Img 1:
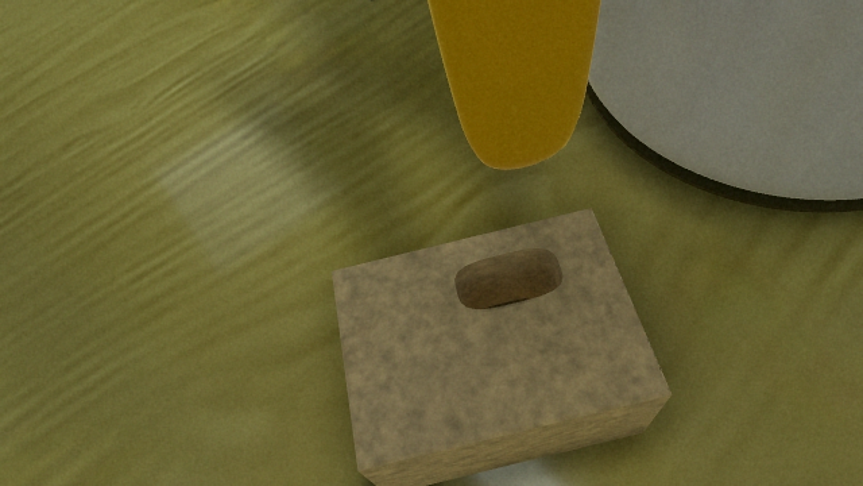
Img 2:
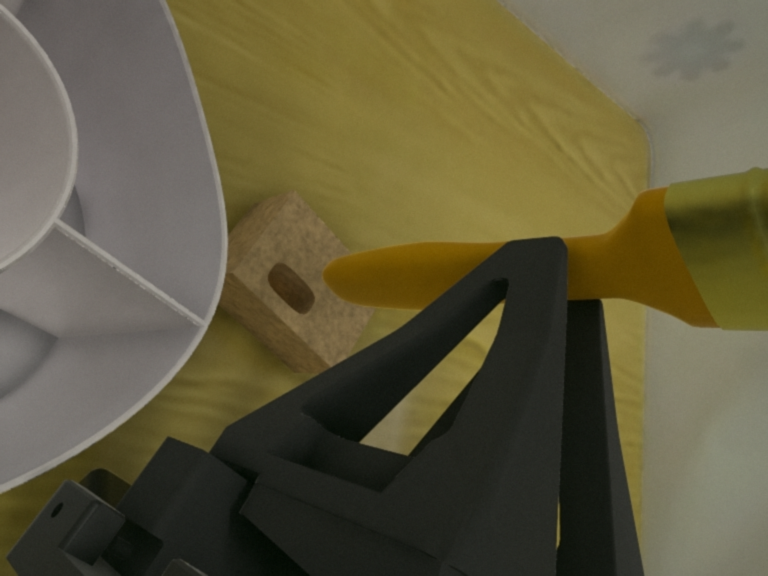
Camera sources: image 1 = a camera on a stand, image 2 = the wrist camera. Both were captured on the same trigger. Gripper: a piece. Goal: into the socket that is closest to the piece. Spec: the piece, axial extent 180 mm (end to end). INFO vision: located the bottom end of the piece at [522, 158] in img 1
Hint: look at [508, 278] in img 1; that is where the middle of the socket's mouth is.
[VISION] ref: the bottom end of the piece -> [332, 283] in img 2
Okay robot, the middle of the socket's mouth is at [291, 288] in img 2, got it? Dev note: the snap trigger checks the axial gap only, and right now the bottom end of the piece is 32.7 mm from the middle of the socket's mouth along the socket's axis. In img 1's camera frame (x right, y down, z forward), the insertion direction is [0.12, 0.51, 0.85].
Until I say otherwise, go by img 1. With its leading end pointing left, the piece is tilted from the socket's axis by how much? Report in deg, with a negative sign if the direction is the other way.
-2
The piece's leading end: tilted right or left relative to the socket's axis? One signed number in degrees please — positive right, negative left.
2
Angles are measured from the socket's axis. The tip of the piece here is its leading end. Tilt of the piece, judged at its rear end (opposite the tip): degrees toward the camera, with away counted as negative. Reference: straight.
-2°
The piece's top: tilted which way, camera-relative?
Away from the camera.
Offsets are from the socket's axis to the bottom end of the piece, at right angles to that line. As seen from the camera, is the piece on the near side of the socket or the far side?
far
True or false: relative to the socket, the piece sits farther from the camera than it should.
True
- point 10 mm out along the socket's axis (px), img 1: [507, 254]
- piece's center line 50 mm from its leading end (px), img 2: [444, 276]
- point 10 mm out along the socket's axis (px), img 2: [307, 286]
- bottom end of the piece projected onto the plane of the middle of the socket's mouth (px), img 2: [277, 290]
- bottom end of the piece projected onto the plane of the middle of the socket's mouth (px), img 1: [521, 254]
